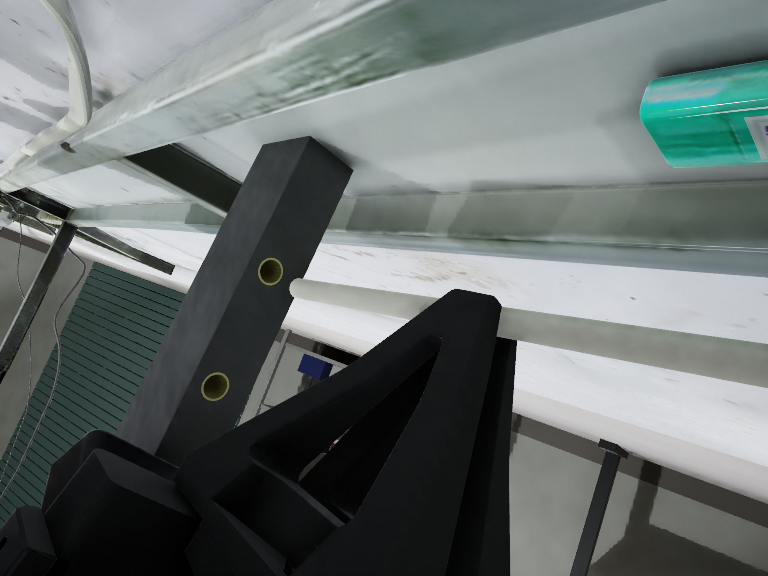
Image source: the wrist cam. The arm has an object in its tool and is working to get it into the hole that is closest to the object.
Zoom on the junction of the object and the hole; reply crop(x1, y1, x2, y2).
crop(210, 190, 350, 330)
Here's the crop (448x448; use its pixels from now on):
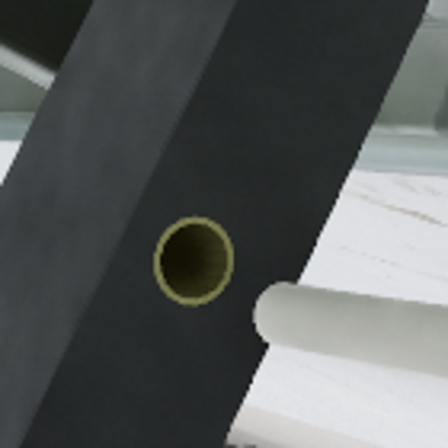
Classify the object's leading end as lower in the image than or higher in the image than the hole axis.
lower
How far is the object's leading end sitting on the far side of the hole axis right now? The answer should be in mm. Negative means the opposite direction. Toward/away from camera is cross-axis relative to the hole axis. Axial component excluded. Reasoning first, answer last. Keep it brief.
Leading end at (279, 313), hole at (194, 261)
Gap along the axis ≈ 31.4 mm
Pushed straight in, it lands at (148, 285)
Its miss has a component of 40.2 px nearer to the camera
Scale that way ≈ 7.14 px/mm
Offset = 40.2 / 7.14 = 5.6 mm
Answer: -5.6
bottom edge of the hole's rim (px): (186, 298)
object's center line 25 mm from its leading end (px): (412, 335)
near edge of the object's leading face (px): (251, 308)
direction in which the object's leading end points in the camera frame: [-0.66, -0.09, 0.75]
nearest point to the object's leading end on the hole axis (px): (328, 286)
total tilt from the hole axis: 2°
